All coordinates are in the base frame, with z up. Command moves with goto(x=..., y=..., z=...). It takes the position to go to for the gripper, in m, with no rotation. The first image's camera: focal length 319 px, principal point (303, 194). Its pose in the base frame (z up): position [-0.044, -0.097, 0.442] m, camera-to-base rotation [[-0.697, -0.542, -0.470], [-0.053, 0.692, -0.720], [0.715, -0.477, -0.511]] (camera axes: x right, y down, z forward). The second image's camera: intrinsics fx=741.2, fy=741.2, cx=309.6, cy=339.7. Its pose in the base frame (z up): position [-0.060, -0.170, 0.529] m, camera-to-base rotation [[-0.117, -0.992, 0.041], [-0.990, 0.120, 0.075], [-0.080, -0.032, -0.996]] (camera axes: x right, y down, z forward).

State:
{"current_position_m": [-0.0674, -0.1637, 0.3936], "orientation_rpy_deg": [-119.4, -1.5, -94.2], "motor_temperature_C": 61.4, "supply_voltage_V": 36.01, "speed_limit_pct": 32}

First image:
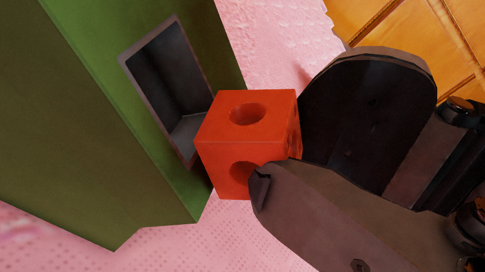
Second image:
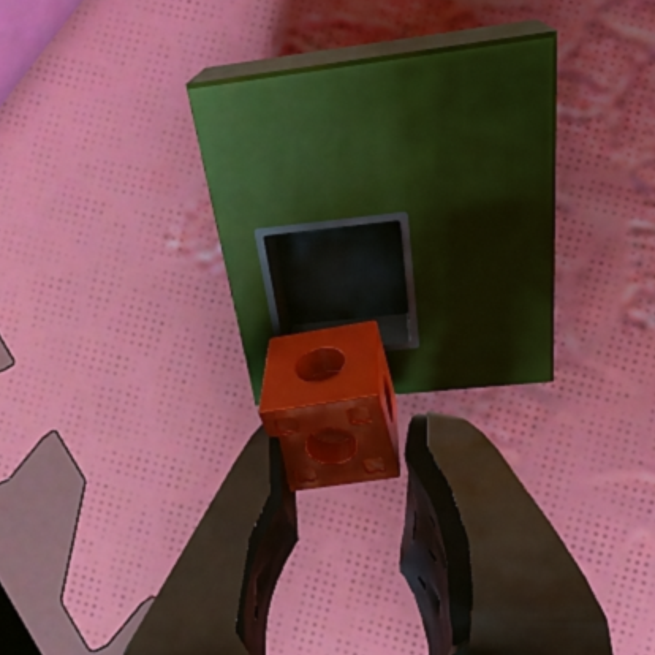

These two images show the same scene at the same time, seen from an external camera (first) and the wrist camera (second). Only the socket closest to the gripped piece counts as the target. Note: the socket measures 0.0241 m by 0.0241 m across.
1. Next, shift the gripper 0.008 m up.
goto(x=-0.0674, y=-0.1637, z=0.4016)
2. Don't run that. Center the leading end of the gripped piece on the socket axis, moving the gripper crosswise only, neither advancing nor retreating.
goto(x=-0.0552, y=-0.1662, z=0.4010)
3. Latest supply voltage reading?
36.01 V
